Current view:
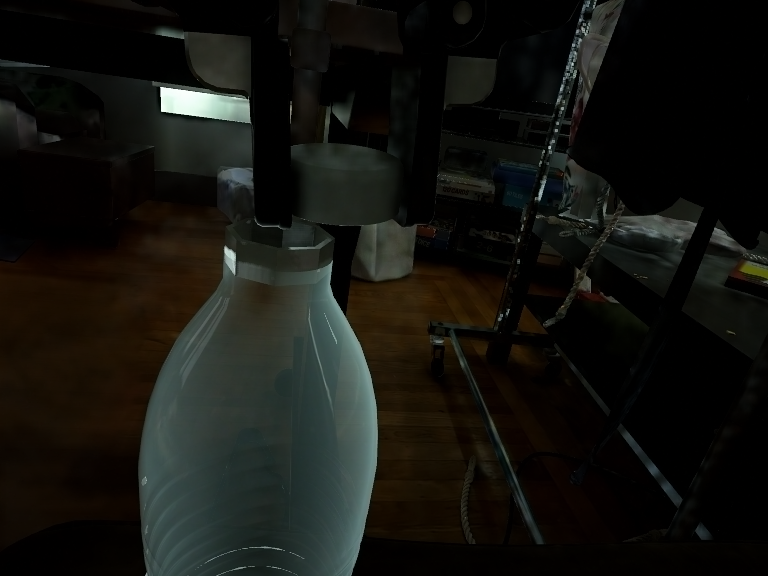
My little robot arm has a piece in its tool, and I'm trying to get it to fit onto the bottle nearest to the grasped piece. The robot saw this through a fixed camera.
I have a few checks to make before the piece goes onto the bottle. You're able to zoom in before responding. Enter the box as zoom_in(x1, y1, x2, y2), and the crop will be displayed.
zoom_in(140, 50, 460, 370)
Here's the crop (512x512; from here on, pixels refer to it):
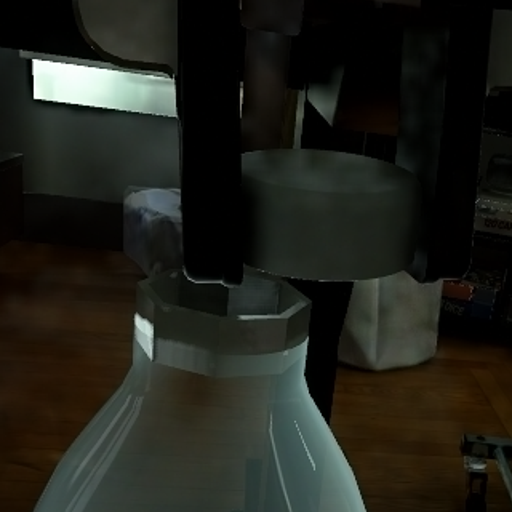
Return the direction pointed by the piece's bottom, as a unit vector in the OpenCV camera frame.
[-0.10, 0.88, 0.46]
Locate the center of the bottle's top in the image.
(225, 291)
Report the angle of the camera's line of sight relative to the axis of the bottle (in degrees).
73 deg
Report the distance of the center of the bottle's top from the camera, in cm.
11.7 cm
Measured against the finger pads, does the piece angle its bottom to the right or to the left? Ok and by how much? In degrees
0 deg
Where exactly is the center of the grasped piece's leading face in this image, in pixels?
(319, 247)
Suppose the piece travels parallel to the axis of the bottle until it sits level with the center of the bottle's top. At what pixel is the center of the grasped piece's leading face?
(314, 285)
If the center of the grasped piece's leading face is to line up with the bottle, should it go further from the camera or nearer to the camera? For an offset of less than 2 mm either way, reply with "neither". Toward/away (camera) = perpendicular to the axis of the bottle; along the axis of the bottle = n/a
Nearer
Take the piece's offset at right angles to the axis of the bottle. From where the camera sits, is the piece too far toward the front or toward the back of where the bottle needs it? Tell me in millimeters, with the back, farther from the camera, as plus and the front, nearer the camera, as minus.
+8.1 mm
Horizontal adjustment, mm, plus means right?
-13.0 mm
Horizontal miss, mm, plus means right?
13.0 mm
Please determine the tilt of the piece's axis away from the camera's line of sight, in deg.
72 deg
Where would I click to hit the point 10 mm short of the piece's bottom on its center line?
(323, 182)
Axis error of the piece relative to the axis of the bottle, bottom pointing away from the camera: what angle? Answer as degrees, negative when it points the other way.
5
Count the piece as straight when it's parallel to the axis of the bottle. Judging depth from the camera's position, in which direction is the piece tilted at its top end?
Toward the camera's position
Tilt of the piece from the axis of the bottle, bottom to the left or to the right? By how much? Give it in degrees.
Right, 3 deg
